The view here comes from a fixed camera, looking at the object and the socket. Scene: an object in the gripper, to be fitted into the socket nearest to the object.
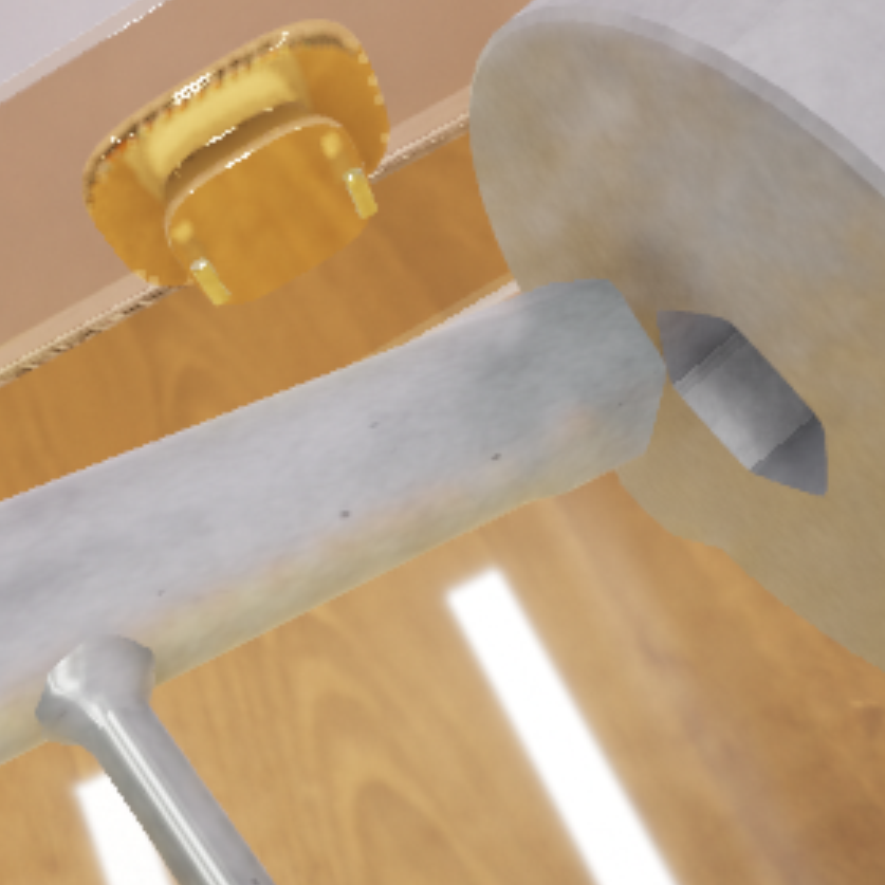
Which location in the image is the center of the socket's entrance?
(739,402)
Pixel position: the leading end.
(593,368)
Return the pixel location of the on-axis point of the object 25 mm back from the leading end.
(354,474)
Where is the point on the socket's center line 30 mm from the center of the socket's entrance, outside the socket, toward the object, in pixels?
(470,631)
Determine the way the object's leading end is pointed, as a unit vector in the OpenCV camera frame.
[0.80, -0.40, 0.44]
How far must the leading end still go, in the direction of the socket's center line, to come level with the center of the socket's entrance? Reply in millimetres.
7.7 mm
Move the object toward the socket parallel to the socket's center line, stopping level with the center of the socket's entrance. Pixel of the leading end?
(661,310)
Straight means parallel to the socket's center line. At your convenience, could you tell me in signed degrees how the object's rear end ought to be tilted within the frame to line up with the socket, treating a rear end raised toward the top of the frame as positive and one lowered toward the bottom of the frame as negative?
-11°
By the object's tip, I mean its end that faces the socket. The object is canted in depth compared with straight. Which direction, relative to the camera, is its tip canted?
Away from the camera
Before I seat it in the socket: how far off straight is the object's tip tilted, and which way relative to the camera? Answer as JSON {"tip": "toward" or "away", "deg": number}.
{"tip": "away", "deg": 26}
